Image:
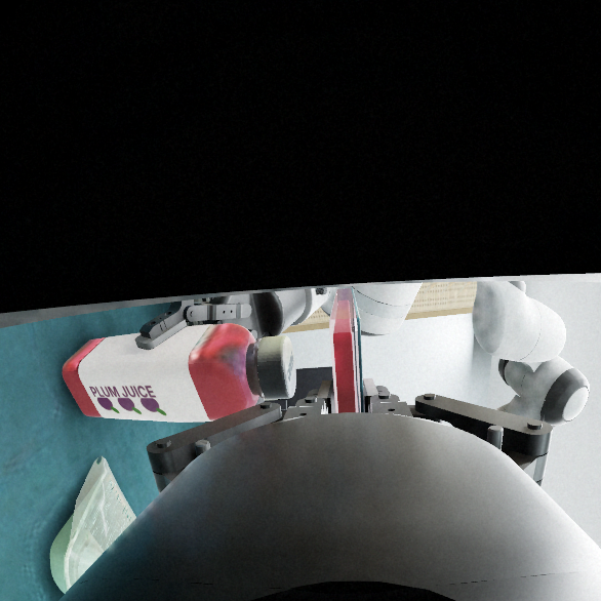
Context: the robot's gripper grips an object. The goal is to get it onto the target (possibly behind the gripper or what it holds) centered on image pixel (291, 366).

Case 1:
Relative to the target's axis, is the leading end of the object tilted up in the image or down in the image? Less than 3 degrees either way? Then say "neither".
neither
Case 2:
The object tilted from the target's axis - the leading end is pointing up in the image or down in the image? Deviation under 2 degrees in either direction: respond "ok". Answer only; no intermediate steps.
ok
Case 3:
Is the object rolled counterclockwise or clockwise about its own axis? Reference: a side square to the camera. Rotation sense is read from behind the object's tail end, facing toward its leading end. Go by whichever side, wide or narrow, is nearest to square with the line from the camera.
Counterclockwise
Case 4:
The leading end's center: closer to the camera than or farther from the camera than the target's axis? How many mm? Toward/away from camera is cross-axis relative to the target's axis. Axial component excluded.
Unclear from this view: probably between 5.0 mm closer and 12.0 mm farther. A closer look or another angle would help.
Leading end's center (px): (338, 363)
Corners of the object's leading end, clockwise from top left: (336, 288), (342, 384), (340, 477), (328, 320)
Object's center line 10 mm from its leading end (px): (353, 363)
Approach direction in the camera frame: [-1.00, 0.08, 0.04]
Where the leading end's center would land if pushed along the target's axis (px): (290, 367)
